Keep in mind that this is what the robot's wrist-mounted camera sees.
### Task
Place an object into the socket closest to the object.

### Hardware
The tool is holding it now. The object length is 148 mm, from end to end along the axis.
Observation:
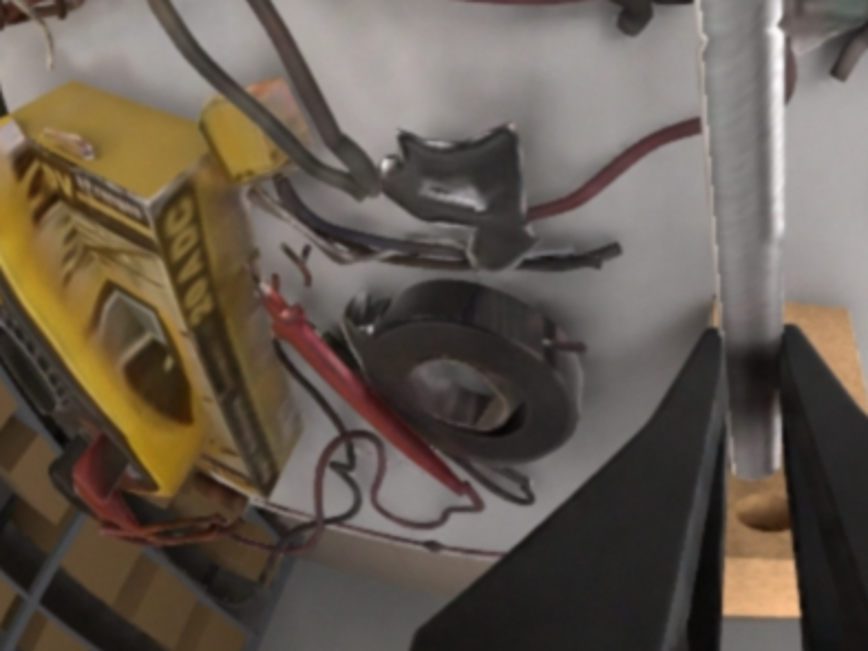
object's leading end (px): (754, 472)
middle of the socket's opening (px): (768, 512)
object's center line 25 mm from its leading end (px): (752, 410)
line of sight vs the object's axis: 29°
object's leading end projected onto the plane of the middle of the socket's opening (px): (752, 478)
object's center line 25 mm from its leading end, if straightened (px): (777, 402)
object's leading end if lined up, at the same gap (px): (770, 506)
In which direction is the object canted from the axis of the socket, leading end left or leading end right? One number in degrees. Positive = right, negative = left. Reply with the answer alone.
9
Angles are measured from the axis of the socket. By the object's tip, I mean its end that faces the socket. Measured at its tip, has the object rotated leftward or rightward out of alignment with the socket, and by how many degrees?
Rightward, 9°
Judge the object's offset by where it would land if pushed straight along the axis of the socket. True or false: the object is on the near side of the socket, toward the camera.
False
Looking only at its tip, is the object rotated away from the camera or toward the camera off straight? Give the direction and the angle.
Away from the camera, 8°
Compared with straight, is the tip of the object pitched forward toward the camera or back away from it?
The tip is pitched back away from the camera.
